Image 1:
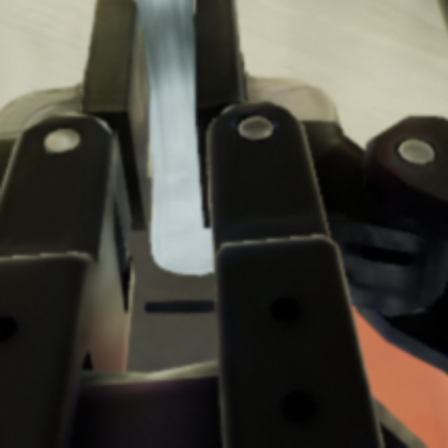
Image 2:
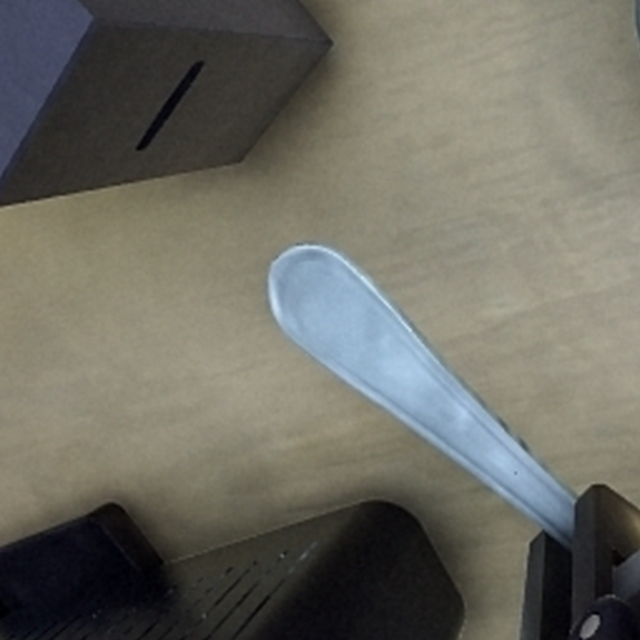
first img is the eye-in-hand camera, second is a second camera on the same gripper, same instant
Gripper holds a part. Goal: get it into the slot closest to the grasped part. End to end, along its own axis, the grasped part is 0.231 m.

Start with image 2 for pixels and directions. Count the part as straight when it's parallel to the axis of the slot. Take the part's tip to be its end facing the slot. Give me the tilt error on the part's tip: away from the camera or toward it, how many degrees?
Away from the camera, 8.1°
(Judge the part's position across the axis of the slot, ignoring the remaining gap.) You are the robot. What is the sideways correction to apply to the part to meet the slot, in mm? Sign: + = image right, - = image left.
+4.7 mm
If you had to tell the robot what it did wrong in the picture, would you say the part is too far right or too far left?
I'd say it's too far left.
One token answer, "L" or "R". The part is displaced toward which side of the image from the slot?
L
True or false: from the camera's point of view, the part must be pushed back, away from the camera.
True
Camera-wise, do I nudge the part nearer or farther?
farther
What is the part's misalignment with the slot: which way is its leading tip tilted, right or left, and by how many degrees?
Left, 5.9 degrees
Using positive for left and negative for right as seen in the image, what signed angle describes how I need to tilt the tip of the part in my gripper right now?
-5.9°
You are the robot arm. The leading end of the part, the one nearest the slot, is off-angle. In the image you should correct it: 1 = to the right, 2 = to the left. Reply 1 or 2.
1
